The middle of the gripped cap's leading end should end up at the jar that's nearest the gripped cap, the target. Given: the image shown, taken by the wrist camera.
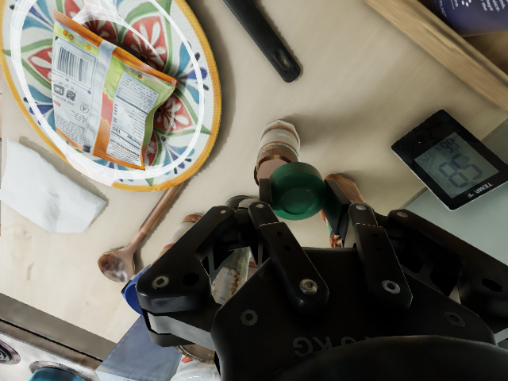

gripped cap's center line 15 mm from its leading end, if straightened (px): (295, 195)
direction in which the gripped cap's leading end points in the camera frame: [0.02, -0.60, 0.80]
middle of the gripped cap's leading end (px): (294, 185)
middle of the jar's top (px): (274, 175)
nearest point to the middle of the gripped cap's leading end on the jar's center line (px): (273, 185)
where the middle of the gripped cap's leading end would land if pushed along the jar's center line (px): (294, 175)
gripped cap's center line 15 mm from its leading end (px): (297, 198)
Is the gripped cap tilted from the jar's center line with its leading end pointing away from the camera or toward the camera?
toward
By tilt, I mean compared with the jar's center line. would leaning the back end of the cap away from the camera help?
no
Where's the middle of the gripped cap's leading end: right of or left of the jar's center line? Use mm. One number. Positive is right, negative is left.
15
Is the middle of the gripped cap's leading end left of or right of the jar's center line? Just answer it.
right
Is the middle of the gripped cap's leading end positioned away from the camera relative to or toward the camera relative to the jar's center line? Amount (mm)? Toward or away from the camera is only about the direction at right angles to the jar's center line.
toward, 1 mm
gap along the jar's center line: 18 mm
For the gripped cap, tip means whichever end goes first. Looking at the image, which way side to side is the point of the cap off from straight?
Left
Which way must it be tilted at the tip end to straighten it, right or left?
right
